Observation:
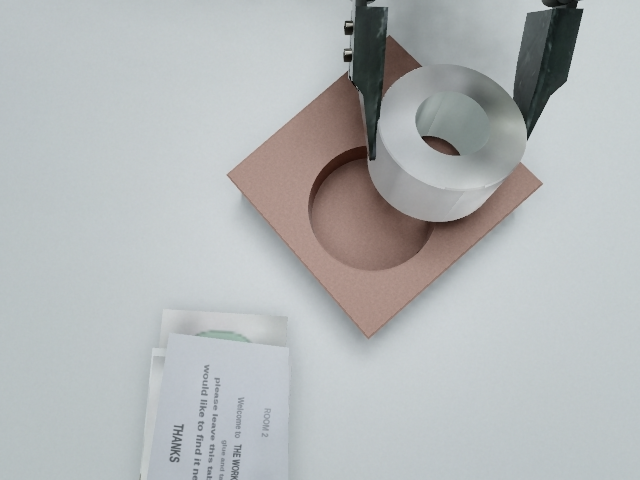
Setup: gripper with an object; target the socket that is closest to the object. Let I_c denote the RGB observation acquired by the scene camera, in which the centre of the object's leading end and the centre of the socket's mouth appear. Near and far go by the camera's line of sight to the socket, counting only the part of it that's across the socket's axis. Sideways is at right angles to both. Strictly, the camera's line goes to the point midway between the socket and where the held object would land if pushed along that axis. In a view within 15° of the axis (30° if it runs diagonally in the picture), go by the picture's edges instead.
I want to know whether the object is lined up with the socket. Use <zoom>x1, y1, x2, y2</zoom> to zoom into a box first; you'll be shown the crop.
<zoom>260, 0, 640, 380</zoom>
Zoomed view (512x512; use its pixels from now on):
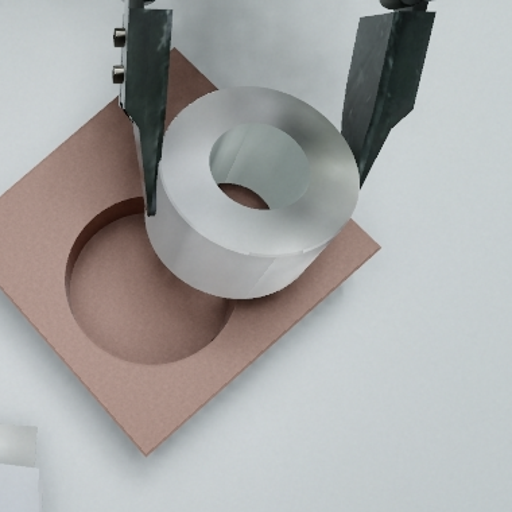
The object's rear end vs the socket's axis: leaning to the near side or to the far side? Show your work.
Lower end at [230, 220]
30 mm back along its center line: [257, 170]
If it were straight, that would be at [247, 188]
The difference has a component of 21.4 px to the far side
At about 3.05 px/mm, that's 21.4 / 3.05 = 7.0 mm
Its rear end leans asin(7.0 / 30) = 13° that way, so its lower end points to the near side
Final answer: Far side
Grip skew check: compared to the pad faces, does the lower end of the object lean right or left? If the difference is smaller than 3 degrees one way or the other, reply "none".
none
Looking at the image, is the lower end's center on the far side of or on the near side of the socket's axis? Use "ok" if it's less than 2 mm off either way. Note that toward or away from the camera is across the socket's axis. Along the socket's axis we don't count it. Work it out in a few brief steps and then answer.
Lower end at [230, 220], socket at [150, 278]
Gap along the axis ≈ 8.5 mm
Pushed straight in, it lands at [226, 227]
Its miss has a component of 73.9 px to the far side
Scale that way ≈ 2.57 px/mm
Offset = 73.9 / 2.57 = 28.8 mm
Final answer: Far side
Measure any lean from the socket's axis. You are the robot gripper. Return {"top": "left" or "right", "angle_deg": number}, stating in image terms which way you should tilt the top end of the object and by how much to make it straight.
{"top": "left", "angle_deg": 2}
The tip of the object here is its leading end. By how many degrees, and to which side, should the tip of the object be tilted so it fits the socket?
2° to the right
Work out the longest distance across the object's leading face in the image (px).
175
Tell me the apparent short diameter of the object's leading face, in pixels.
146
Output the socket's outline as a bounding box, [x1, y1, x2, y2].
[64, 195, 239, 364]
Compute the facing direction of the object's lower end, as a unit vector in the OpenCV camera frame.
[-0.03, 0.35, 0.94]
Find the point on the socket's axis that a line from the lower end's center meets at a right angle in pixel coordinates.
[151, 273]
